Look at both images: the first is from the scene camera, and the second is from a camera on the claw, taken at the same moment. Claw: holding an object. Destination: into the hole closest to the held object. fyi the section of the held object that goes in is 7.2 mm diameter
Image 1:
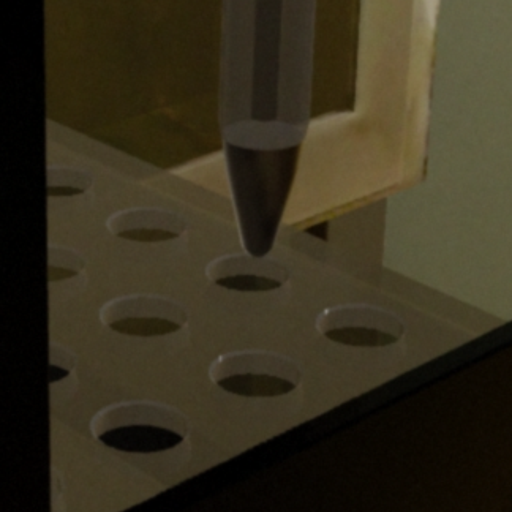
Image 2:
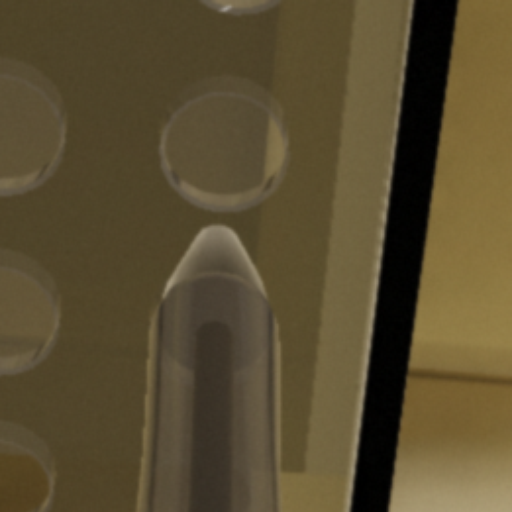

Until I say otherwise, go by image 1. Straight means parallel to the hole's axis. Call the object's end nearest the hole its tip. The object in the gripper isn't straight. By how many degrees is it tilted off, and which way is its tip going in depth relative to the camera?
2°, tip toward the camera

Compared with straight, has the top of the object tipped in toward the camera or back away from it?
It has tipped 2 degrees back away from the camera.
